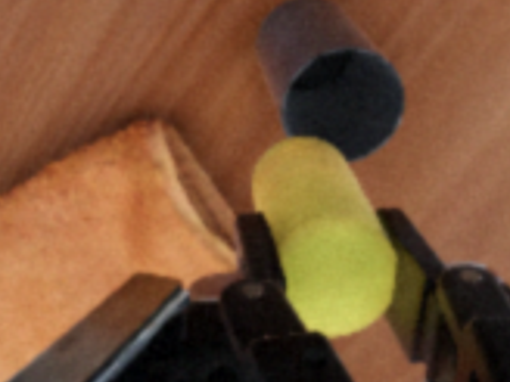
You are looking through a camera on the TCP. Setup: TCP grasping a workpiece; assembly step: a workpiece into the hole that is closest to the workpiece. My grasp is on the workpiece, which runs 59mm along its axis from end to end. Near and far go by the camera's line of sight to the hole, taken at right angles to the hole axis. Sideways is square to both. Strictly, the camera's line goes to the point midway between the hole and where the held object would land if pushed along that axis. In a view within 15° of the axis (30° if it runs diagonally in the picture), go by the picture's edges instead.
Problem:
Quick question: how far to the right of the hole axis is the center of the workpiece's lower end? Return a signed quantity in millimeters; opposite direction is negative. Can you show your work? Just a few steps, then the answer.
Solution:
Leading end at [301, 183], hole at [344, 108]
Gap along the axis ≈ 34.4 mm
Pushed straight in, it lands at [281, 130]
Its miss has a component of 66.8 px to the left
Scale that way ≈ 2.94 px/mm
Offset = 66.8 / 2.94 = 22.7 mm
Answer: -22.7
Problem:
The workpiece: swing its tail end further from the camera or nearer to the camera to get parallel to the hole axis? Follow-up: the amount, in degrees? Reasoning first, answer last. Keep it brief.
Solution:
If it were straight, the workpiece would be seen about 34° from end-on
It's seen about 23° from end-on
Its tail end leans 34 - 23 = 11° nearer to the camera, so its leading end points further from the camera
Answer: further, 11°
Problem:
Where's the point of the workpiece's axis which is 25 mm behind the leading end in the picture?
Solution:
[313, 218]
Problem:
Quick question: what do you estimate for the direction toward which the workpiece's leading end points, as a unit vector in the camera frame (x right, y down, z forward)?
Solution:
[0.05, -0.37, 0.93]
